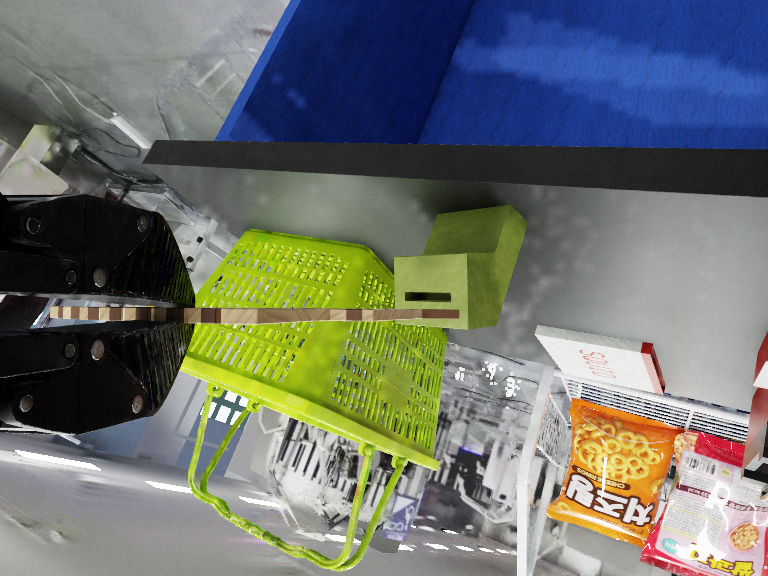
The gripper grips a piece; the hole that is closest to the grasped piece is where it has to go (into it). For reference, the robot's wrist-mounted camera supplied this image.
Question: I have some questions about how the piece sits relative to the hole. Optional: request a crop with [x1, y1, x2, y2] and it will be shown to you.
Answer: [120, 110, 500, 490]
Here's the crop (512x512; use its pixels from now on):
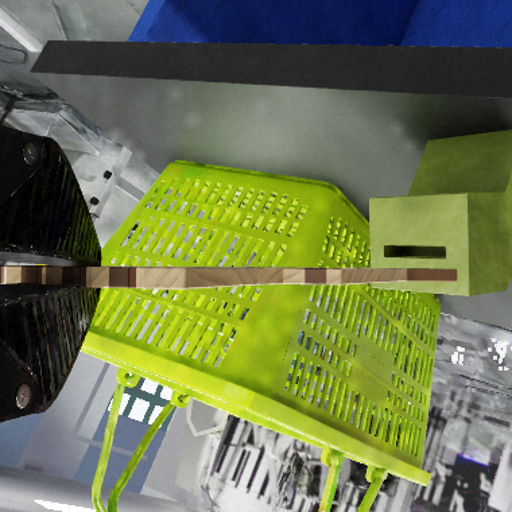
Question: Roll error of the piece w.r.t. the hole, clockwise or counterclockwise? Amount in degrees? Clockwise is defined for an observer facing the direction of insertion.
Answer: counterclockwise, 1 deg
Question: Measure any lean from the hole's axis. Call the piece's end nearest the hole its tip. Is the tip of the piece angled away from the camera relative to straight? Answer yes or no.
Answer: yes
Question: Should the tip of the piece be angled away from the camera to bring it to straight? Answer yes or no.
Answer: no
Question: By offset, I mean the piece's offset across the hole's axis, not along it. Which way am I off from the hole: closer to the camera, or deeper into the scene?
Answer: Closer to the camera.
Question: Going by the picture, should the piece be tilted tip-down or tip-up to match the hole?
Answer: tip-up
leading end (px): (378, 273)
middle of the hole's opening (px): (413, 252)
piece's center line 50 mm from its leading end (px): (319, 273)
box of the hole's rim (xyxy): [383, 245, 446, 259]
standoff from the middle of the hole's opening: 28 mm
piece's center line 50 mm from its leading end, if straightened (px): (298, 280)
